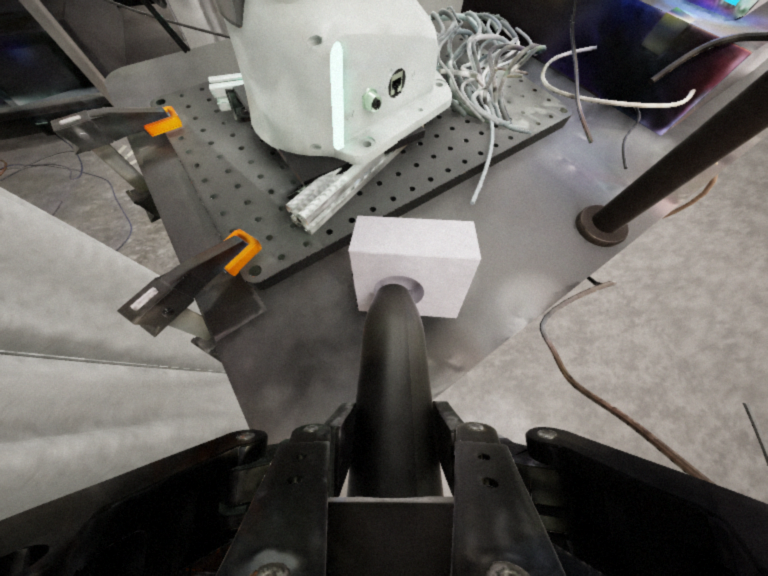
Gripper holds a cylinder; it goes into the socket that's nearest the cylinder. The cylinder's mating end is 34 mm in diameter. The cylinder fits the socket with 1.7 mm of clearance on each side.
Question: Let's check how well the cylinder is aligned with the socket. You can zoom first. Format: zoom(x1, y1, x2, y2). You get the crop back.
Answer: zoom(240, 190, 530, 480)
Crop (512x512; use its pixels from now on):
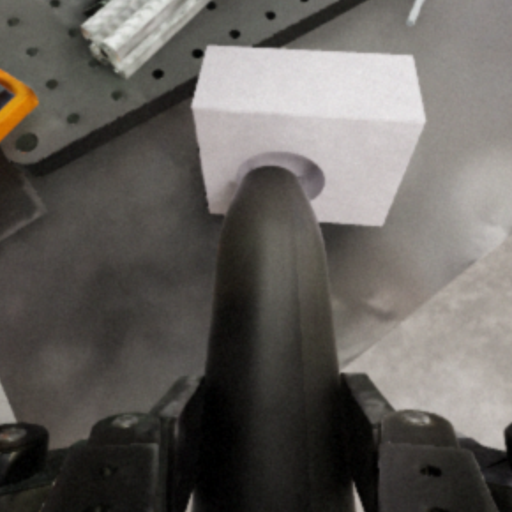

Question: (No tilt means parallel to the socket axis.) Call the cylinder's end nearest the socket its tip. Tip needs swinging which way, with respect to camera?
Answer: Toward the camera.

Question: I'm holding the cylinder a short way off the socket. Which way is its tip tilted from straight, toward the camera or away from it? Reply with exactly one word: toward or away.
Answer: away

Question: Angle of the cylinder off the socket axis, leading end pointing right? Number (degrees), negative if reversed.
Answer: -4

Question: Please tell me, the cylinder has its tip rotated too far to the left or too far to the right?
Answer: Too far to the left.
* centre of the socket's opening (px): x=280, y=181
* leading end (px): x=270, y=185
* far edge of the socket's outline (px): x=277, y=206
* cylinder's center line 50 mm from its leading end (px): x=271, y=295
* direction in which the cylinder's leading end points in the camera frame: [0.02, -0.71, 0.70]
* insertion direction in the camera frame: [0.09, -0.78, 0.61]
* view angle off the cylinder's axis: 47°
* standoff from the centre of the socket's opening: 2.4 mm
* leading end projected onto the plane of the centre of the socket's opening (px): x=270, y=181
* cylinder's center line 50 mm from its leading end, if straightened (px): x=259, y=303
